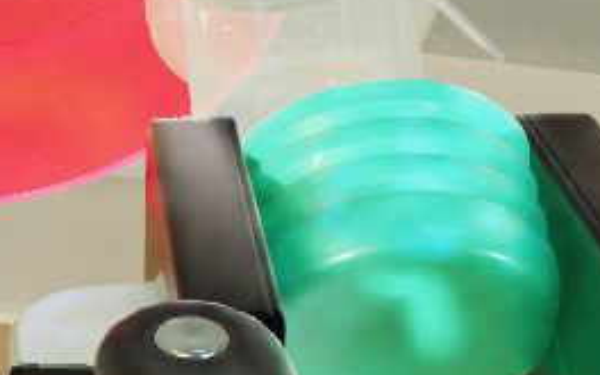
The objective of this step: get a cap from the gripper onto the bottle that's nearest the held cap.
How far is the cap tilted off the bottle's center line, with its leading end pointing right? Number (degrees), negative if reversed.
0
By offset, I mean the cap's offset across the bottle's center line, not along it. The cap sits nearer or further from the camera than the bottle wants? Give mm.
Further, 3.7 mm.
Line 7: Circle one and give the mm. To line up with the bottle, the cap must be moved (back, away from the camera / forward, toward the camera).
Forward, toward the camera, 3.7 mm
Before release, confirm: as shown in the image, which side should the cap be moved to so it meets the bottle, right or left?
Left
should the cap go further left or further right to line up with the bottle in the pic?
further left
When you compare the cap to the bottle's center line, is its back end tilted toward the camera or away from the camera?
Away
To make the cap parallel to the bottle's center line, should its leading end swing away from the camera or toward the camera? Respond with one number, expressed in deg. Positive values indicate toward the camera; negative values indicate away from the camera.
-2
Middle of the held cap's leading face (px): [373, 175]
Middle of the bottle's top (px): [309, 133]
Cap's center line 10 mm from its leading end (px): [389, 272]
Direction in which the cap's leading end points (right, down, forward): [-0.01, -0.78, 0.63]
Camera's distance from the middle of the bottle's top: 16.8 cm
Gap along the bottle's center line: 2.3 mm
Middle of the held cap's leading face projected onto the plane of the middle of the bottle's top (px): [369, 154]
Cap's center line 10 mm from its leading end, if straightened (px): [388, 269]
